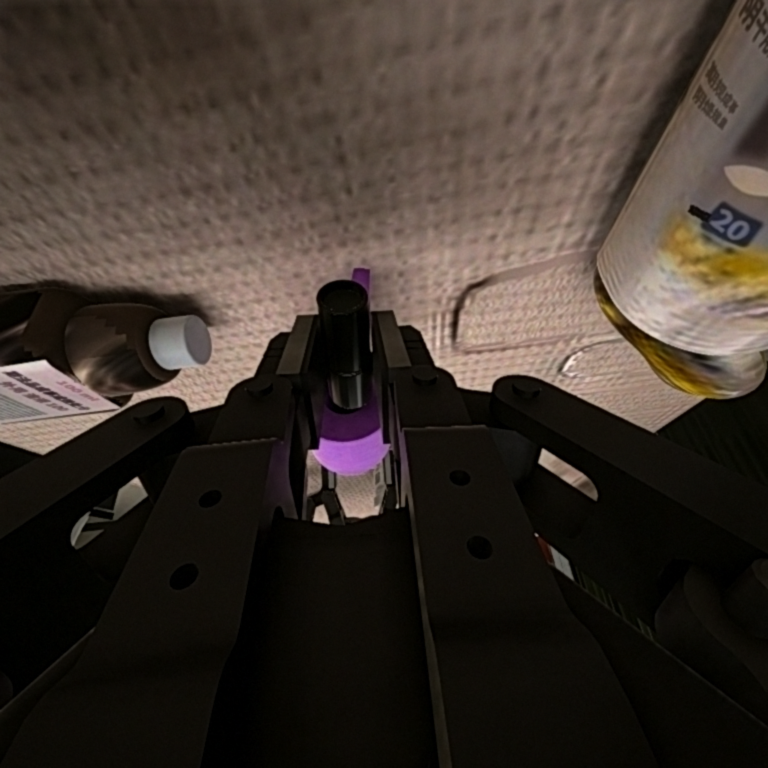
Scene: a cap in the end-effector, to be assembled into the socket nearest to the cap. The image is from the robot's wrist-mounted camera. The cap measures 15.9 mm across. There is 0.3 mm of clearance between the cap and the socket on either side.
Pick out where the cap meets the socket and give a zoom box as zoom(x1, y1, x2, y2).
zoom(280, 260, 450, 430)
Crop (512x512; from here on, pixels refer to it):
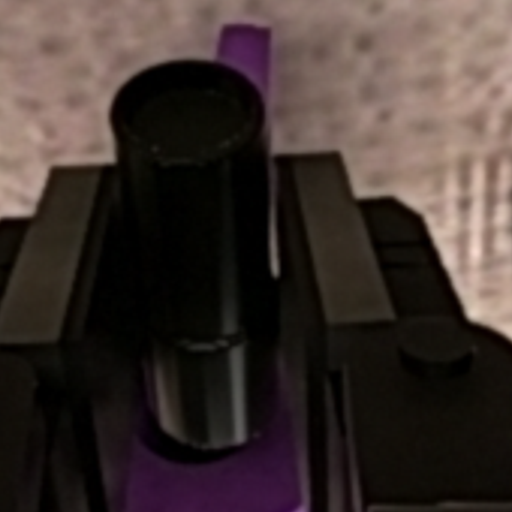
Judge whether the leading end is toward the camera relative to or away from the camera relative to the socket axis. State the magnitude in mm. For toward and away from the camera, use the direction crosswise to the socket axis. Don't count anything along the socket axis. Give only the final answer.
0.1 mm away
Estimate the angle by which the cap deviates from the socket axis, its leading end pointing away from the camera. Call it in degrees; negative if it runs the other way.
-6
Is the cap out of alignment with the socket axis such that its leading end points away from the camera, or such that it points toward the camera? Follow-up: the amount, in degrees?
6° toward
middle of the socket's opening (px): x=195, y=401
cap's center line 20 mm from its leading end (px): x=204, y=284
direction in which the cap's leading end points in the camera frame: [-0.02, 0.58, 0.82]
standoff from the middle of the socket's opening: 1.5 mm
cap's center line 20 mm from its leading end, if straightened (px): x=206, y=301
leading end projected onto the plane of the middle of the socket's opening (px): x=216, y=398
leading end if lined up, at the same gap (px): x=195, y=396
